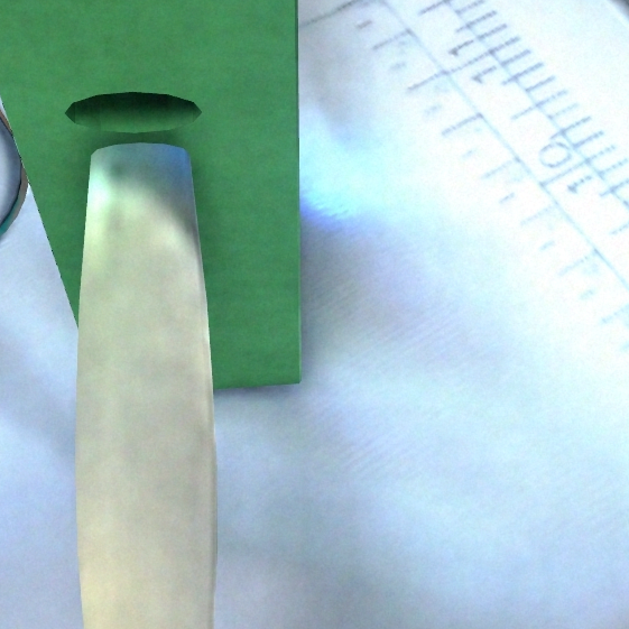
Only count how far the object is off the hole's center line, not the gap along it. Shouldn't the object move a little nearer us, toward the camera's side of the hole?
Yes
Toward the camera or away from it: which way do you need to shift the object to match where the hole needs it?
Toward
